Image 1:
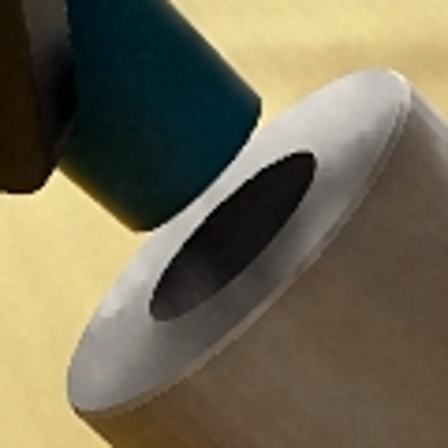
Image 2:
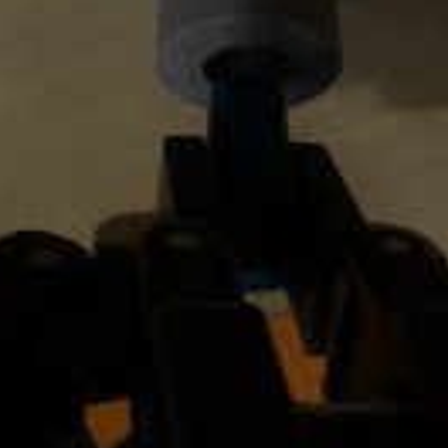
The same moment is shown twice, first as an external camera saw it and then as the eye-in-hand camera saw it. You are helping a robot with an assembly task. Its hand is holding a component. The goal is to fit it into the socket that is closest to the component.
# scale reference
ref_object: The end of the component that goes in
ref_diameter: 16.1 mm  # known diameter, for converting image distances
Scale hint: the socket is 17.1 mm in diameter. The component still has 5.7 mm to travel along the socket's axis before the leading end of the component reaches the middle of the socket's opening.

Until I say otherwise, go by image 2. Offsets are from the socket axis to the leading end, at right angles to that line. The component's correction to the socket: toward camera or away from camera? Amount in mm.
Away from camera, 2.0 mm.
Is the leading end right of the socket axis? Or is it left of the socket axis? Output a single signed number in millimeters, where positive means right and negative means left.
-0.3
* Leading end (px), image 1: (199, 167)
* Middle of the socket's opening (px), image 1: (232, 234)
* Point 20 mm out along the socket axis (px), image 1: (43, 51)
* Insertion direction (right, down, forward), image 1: [0.65, 0.69, 0.32]
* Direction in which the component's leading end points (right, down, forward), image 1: [0.67, 0.68, 0.30]
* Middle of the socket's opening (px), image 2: (248, 69)
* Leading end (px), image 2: (247, 91)
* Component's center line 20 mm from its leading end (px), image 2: (248, 193)
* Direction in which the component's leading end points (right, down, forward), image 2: [0.07, -0.94, 0.34]
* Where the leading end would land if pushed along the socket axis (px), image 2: (246, 64)
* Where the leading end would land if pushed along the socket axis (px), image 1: (251, 218)
